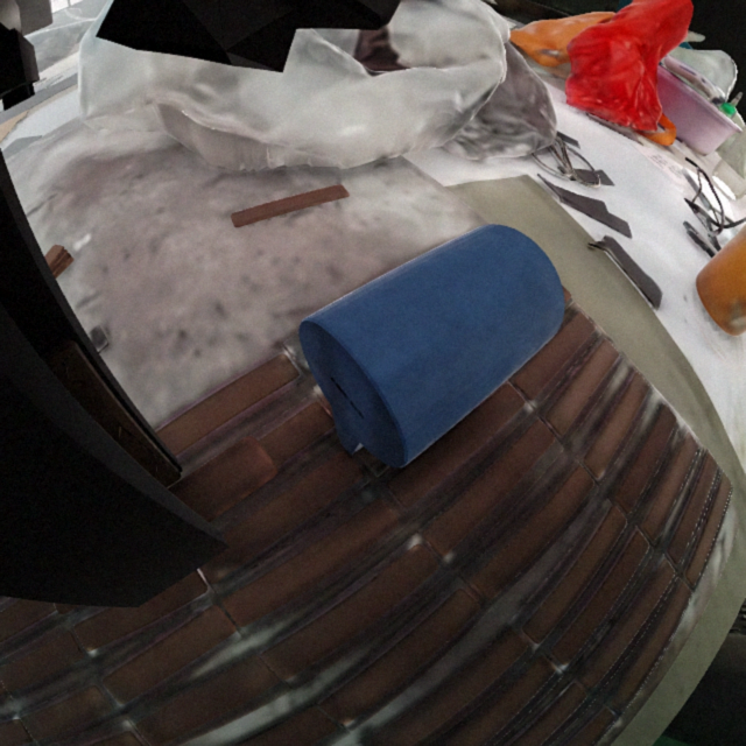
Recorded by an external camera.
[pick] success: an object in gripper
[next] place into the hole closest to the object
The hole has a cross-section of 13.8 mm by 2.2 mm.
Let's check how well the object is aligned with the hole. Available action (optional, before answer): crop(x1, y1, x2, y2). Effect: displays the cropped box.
crop(70, 270, 400, 600)
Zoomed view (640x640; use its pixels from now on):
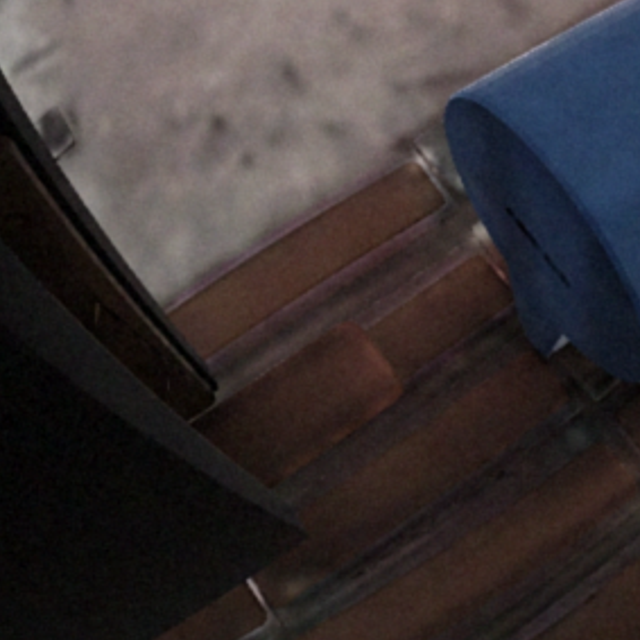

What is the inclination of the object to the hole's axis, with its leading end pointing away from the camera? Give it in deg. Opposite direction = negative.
6

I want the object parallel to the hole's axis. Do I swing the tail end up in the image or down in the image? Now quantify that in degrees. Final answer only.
0 deg

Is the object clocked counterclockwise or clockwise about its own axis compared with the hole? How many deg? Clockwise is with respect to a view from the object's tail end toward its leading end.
counterclockwise, 12 deg

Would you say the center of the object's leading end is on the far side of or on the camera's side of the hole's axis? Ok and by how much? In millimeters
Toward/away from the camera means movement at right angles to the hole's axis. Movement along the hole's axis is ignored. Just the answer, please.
camera's side, 2.0 mm

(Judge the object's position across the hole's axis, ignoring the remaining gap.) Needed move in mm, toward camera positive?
-2.0 mm
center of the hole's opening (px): (537, 246)
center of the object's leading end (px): (379, 349)
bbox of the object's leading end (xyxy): [354, 315, 407, 387]
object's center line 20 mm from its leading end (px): (235, 445)
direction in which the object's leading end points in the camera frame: [0.75, -0.49, 0.45]
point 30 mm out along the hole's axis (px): (330, 386)
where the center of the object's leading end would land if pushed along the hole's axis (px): (539, 241)
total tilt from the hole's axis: 6 deg
